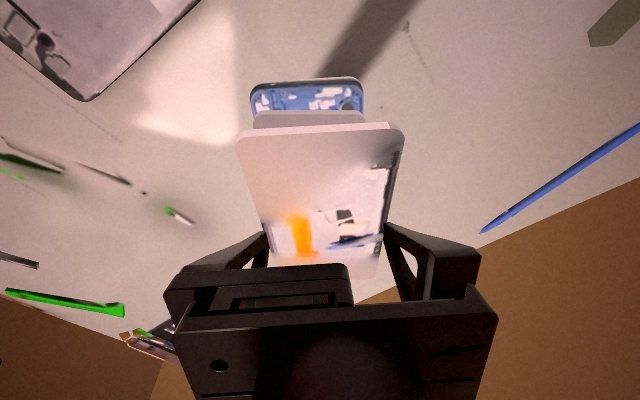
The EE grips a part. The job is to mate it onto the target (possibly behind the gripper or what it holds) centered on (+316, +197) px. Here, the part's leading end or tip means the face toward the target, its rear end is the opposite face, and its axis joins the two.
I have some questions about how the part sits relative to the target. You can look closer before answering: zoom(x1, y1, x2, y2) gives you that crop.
zoom(130, 0, 500, 370)
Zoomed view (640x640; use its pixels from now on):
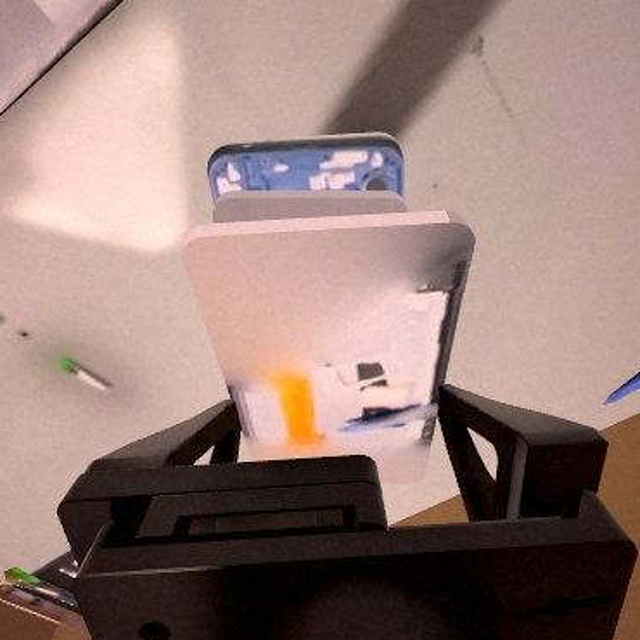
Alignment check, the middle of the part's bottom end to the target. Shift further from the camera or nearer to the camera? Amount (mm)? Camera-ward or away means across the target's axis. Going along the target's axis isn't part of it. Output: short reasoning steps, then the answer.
Leading end at (336, 386), target at (322, 342)
Gap along the axis ≈ 41.7 mm
Pushed straight on, it lands at (332, 320)
Its miss has a component of 21.2 px nearer to the camera
Scale that way ≈ 1.68 px/mm
Offset = 21.2 / 1.68 = 12.6 mm
So: 12.6 mm further
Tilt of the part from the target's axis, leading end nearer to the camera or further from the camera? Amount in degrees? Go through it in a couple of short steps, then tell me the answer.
Leading end at (336, 386)
10 mm back along its center line: (338, 407)
If it were straight, that would be at (337, 405)
The difference has a component of 2.3 px further from the camera
At about 1.81 px/mm, that's 2.3 / 1.81 = 1.3 mm
Its rear end leans asin(1.3 / 10) = 7° that way, so its leading end points nearer to the camera
So: 7° nearer
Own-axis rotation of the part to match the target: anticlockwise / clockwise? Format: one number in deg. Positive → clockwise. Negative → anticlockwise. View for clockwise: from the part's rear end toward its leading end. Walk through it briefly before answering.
Across its leading end, its midline runs from (233, 393) to (439, 378)
Matched to the target, that would run from (233, 393) to (439, 378)
So it's rolled about 0°
So: 0
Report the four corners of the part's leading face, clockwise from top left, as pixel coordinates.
(178, 225), (474, 204), (421, 471), (262, 482)
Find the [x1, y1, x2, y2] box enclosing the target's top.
[215, 197, 407, 442]
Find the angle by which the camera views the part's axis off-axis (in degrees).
53
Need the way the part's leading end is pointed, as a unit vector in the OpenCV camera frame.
[-0.05, -0.74, 0.67]
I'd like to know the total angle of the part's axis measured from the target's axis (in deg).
7
